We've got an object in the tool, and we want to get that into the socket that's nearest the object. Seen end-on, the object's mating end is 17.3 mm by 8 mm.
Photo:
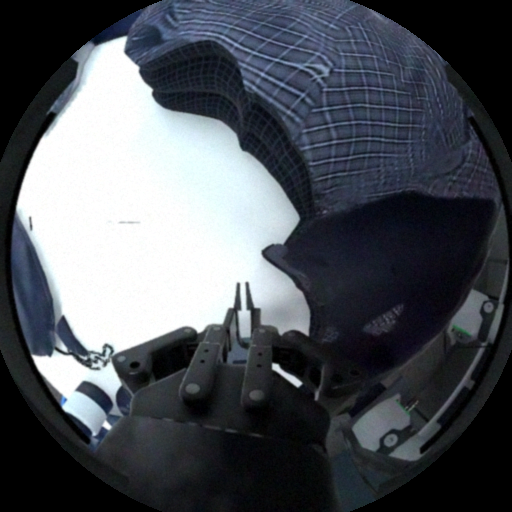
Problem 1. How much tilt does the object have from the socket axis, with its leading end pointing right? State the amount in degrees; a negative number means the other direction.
1

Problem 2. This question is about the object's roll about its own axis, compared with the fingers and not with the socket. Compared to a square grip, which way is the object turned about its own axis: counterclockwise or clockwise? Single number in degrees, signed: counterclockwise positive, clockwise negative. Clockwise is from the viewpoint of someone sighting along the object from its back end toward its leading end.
-1

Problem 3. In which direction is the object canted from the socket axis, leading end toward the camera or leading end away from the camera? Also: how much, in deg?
Away, 15 degrees

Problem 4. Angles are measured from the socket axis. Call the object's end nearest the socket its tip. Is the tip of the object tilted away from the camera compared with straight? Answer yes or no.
yes

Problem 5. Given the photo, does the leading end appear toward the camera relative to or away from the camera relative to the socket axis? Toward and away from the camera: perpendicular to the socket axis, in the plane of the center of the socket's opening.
Toward

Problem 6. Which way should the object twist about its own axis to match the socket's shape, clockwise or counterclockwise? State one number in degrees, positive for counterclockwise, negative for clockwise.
11

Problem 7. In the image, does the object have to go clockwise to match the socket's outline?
No.
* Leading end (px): (246, 347)
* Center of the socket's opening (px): (242, 363)
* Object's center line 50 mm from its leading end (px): (244, 309)
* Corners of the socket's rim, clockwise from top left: (232, 360), (252, 359), (254, 366), (232, 368)
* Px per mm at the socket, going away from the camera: 0.6
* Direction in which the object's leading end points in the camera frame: [0.01, 0.92, 0.39]
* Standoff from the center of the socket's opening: 25.3 mm
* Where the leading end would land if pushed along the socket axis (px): (247, 365)
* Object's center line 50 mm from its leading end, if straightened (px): (244, 302)
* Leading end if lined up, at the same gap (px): (241, 345)
